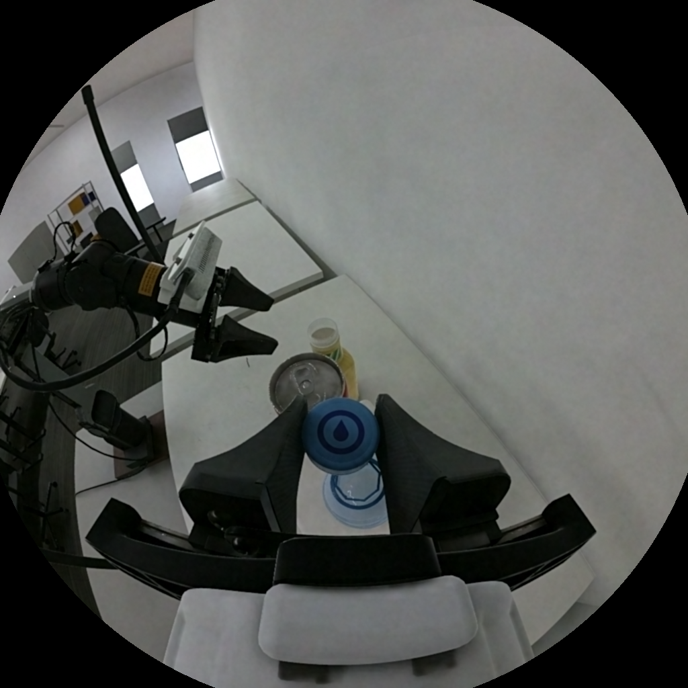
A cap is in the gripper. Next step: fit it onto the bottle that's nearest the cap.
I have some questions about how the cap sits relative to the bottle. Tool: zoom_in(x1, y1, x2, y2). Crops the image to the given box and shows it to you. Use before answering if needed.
zoom_in(250, 370, 420, 540)
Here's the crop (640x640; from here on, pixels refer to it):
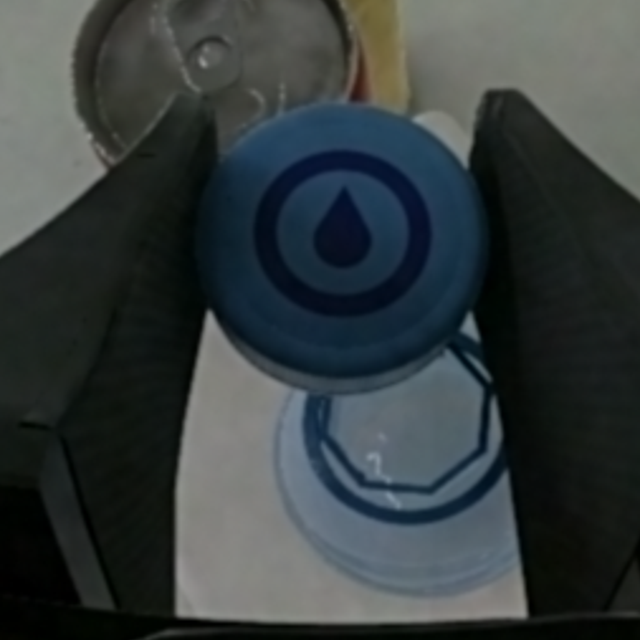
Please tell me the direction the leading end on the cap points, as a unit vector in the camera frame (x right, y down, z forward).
[-0.04, 0.59, 0.80]
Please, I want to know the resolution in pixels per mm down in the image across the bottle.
6.8
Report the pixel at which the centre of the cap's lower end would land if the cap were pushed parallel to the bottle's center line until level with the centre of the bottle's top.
(365,323)
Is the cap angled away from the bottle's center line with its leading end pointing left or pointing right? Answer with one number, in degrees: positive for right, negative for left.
-8.0
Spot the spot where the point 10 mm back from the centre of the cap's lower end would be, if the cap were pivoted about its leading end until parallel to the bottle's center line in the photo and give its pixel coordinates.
(328,237)
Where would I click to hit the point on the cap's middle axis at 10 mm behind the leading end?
(342,240)
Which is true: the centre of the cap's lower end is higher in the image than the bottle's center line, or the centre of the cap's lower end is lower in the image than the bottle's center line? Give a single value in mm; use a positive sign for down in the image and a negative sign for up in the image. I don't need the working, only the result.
-13.4
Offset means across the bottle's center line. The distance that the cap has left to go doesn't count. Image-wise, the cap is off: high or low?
High
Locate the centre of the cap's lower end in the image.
(339,263)
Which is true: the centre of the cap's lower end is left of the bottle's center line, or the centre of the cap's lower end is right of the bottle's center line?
left
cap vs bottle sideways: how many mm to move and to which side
5.5 mm, right
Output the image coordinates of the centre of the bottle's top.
(405,411)
